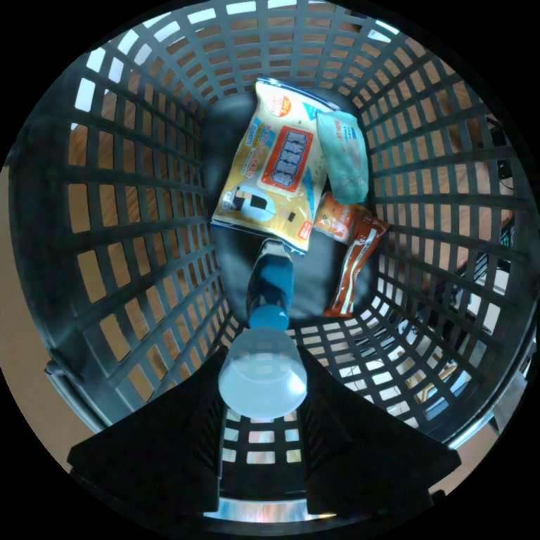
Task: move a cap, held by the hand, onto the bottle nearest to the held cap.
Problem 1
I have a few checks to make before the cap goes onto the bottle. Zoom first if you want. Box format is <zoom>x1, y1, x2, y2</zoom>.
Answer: <zoom>150, 230, 350, 430</zoom>
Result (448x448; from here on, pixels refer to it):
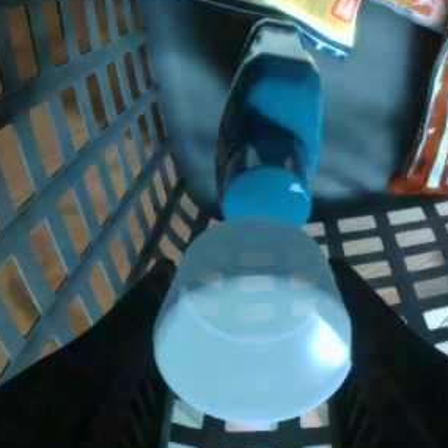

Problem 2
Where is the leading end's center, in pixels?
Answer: [254, 284]

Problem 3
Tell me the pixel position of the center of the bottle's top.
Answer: [266, 208]

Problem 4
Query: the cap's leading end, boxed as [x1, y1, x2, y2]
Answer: [178, 214, 331, 345]

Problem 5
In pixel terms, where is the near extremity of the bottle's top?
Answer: [268, 167]

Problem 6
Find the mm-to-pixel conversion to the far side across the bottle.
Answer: 3.0

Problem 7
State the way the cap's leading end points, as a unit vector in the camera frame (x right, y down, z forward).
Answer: [-0.02, -0.05, 1.00]

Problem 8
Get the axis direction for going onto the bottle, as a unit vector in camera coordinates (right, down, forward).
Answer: [0.00, -0.28, 0.96]

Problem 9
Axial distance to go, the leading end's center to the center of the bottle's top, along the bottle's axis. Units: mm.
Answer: 35.4 mm

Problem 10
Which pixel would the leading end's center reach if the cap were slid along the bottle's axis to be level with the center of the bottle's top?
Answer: [258, 202]

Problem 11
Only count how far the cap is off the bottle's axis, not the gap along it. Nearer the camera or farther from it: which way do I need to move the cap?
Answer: Farther from it.

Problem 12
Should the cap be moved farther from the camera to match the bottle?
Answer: Yes

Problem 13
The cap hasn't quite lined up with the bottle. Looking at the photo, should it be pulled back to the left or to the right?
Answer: It should be pulled back to the right.

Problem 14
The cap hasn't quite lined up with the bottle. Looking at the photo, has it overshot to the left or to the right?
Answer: It has overshot to the left.

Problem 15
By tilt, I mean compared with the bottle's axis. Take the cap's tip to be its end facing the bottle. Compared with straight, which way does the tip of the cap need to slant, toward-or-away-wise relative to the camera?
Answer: Toward the camera

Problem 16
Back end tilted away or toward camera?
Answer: toward
